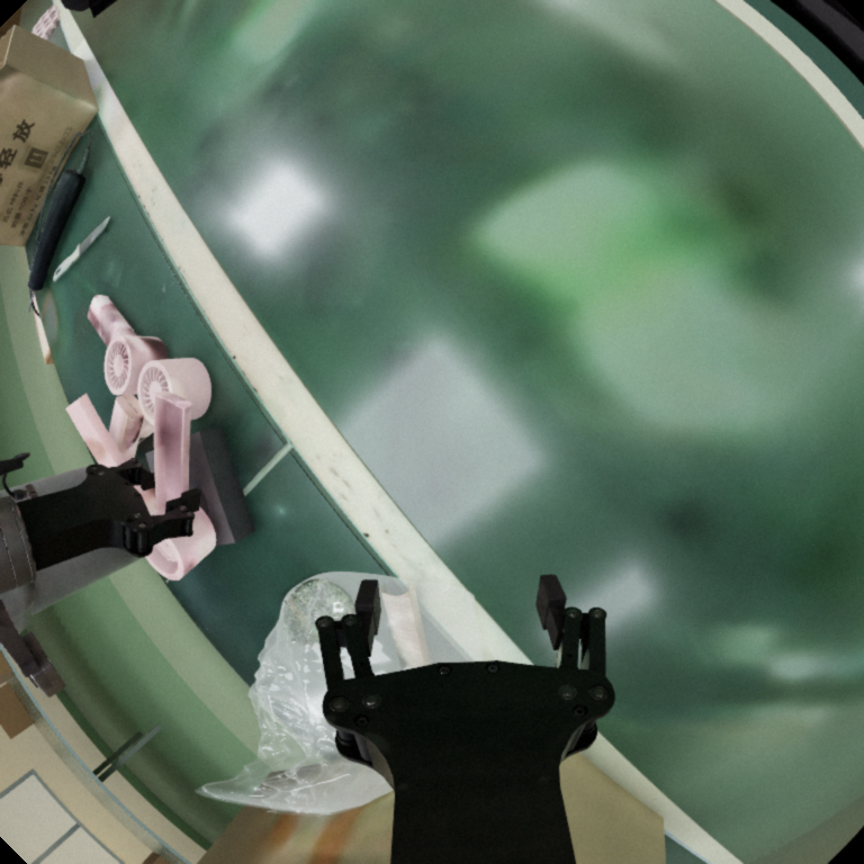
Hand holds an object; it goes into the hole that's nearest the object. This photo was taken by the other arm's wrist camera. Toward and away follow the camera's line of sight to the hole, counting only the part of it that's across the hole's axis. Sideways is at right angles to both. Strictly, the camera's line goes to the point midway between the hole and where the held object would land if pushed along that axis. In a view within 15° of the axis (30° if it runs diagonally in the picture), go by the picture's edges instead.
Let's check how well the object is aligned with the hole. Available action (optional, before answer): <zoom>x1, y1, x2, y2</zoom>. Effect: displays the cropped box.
<zoom>80, 460, 260, 640</zoom>
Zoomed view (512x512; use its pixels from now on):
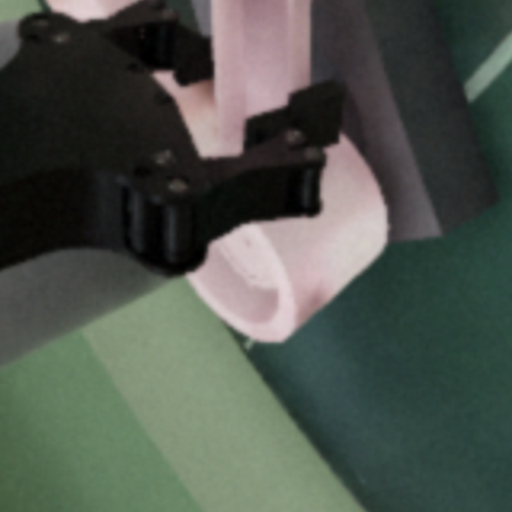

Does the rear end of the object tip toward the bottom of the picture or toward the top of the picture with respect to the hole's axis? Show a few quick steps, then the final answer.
Leading end at (319, 186)
30 mm back along its center line: (261, 231)
If it were straight, that would be at (256, 216)
The difference has a component of 15.3 px toward the bottom of the picture
At about 3.21 px/mm, that's 15.3 / 3.21 = 4.8 mm
Its rear end leans asin(4.8 / 30) = 9° that way, so its leading end points toward the top of the picture
So: down

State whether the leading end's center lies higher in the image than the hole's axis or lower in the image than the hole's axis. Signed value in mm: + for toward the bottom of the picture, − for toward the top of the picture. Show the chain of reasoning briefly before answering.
Leading end at (319, 186), hole at (302, 123)
Gap along the axis ≈ 8.3 mm
Pushed straight in, it lands at (336, 178)
Its miss has a component of 64.0 px toward the bottom of the picture
Scale that way ≈ 2.98 px/mm
Offset = 64.0 / 2.98 = 21.5 mm
So: 21.5

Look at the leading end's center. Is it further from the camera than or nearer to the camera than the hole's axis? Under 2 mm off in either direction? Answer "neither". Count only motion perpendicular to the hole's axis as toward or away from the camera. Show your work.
Leading end at (319, 186), hole at (302, 123)
Gap along the axis ≈ 8.3 mm
Pushed straight in, it lands at (336, 178)
Its miss has a component of 9.9 px nearer to the camera
Scale that way ≈ 1.72 px/mm
Offset = 9.9 / 1.72 = 5.8 mm
So: nearer

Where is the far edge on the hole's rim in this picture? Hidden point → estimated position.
(256, 145)

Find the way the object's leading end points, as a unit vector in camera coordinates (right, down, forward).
[0.21, -0.31, 0.93]

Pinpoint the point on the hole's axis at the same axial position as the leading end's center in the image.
(285, 130)
